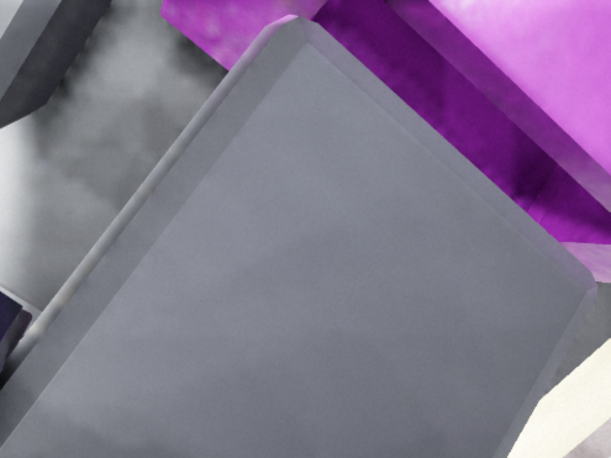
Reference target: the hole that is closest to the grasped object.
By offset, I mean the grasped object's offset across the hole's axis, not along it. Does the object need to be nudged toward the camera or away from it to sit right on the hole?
Away from it
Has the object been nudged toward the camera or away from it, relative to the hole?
Toward it
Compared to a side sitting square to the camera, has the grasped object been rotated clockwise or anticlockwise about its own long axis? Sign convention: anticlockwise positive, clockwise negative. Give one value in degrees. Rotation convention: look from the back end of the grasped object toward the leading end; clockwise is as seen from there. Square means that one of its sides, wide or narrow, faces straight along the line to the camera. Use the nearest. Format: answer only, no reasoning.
-21
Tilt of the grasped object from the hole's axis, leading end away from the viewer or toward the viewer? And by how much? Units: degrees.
Away, 3°
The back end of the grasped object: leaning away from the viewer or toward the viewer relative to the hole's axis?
Toward
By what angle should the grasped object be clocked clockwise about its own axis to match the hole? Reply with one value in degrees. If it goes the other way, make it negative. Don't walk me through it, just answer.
0
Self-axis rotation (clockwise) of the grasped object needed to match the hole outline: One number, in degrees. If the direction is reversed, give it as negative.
0
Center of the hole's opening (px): [452, 137]
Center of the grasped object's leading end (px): [415, 162]
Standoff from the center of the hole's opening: 11 mm
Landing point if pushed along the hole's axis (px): [449, 112]
